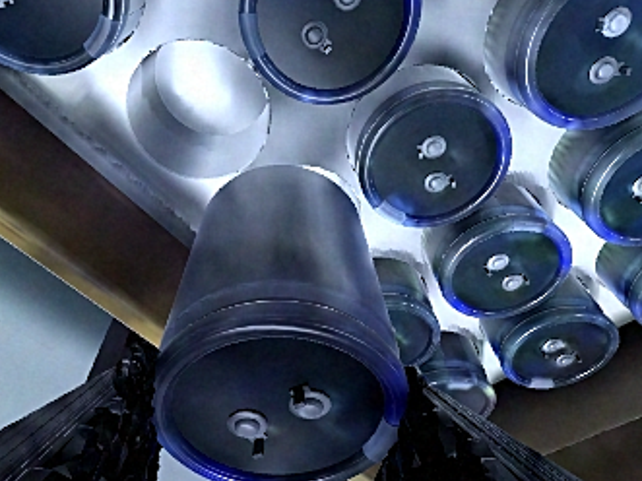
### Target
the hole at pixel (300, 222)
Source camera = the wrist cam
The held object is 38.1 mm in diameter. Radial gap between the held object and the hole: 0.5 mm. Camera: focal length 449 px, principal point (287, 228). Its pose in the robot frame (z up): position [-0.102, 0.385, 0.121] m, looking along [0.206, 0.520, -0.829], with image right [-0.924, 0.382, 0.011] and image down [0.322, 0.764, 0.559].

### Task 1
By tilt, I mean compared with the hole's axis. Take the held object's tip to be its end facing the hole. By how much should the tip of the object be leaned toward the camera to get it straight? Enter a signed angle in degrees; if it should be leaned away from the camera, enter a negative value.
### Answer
4°
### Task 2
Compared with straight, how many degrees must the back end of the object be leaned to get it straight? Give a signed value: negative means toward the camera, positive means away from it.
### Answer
+4°
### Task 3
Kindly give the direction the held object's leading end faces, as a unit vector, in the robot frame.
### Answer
[0.02, 0.06, -1.00]
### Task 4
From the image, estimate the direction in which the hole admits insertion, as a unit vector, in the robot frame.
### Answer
[0.00, 0.00, -1.00]
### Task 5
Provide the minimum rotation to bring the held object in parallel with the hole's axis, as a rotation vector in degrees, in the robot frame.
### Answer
[-4, 1, 0]
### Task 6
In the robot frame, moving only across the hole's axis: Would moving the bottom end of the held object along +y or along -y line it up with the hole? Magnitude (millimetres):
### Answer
18.5 mm +y
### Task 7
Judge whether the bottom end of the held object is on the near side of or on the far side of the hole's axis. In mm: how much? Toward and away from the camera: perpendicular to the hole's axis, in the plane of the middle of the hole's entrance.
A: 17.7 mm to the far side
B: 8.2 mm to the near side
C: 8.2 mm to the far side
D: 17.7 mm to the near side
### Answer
D
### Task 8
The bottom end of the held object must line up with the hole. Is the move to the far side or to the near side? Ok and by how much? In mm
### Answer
17.7 mm to the far side
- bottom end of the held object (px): (281, 237)
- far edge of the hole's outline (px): (301, 270)
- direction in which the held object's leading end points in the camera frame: [0.00, -0.51, 0.86]
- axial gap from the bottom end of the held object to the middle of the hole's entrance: 33.4 mm
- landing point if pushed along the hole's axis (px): (281, 173)
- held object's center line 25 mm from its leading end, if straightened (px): (281, 312)
